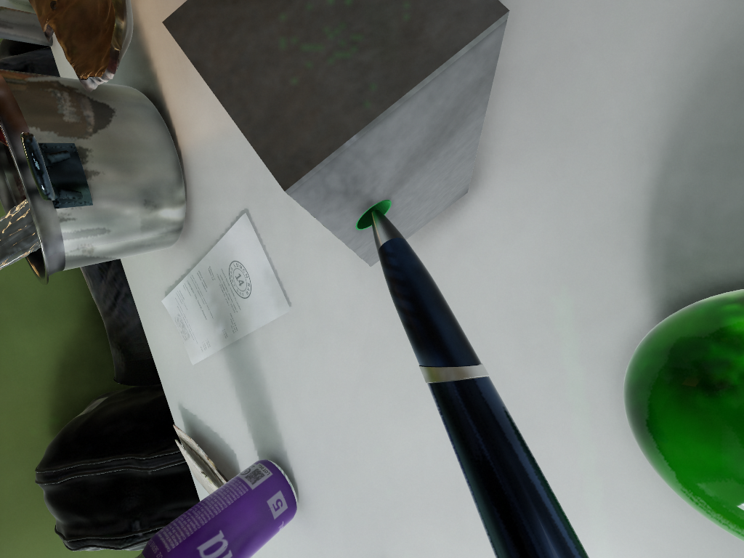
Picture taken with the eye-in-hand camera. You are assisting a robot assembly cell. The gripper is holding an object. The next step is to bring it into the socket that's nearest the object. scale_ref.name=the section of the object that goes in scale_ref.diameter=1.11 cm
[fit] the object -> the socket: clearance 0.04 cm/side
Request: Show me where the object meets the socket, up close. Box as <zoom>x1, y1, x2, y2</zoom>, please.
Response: <zoom>320, 150, 490, 320</zoom>
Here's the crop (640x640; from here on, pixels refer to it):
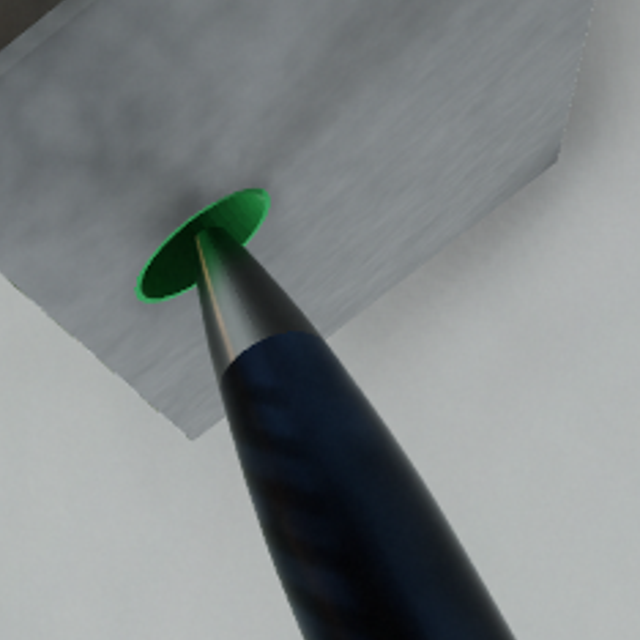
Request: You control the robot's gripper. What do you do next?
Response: Tilt the object's tail end 8.8° right and 24.9° farther from the camera, pivoting on its leading end. Move the object 0.07 cm left and 0.22 cm farther from the camera. Then push it straight in.
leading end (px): (211, 242)
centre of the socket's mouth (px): (203, 247)
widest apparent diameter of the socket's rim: 154 px
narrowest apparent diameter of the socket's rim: 54 px
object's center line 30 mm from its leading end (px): (360, 549)
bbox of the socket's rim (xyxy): [141, 193, 264, 298]
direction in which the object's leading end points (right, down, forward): [-0.31, -0.76, 0.58]
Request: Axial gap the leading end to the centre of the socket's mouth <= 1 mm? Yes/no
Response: yes
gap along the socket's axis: 0.09 cm
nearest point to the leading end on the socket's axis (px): (210, 256)
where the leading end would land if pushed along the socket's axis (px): (204, 233)
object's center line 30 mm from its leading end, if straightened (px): (455, 553)
